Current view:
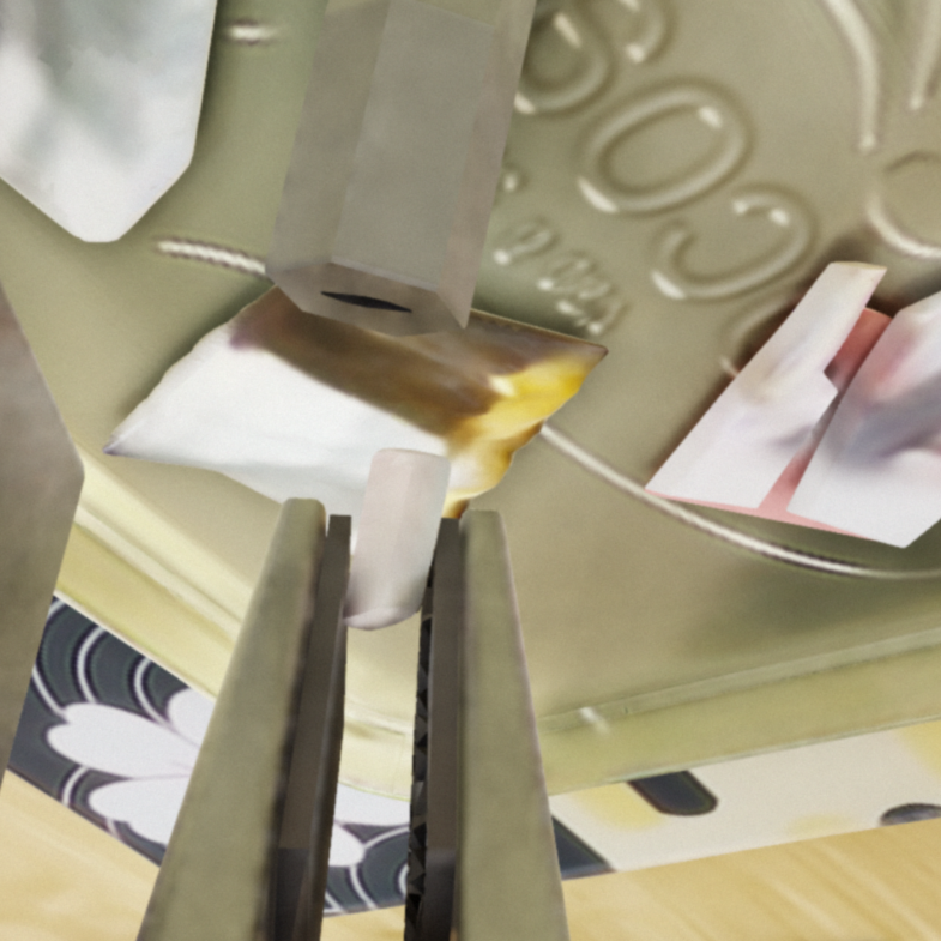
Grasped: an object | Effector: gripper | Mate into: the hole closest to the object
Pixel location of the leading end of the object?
(414, 449)

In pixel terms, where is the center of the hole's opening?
(366, 301)

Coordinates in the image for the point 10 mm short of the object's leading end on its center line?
(392, 556)

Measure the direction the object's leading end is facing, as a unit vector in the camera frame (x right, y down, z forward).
[0.18, -0.95, 0.25]

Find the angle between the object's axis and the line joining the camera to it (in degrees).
73

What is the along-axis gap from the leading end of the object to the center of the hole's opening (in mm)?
11.5

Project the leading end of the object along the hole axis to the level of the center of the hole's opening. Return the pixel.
(440, 329)

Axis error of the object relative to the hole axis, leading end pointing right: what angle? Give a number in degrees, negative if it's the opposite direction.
0

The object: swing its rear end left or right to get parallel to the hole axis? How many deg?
0°

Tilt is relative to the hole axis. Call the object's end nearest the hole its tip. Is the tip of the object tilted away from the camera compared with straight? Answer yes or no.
yes

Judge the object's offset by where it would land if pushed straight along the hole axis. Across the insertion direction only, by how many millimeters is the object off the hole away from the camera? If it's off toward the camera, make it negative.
+2.9 mm

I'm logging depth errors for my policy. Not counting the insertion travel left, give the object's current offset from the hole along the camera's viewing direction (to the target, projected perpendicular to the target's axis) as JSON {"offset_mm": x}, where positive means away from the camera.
{"offset_mm": 2.9}

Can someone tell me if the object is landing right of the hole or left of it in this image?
It's landing right of it.
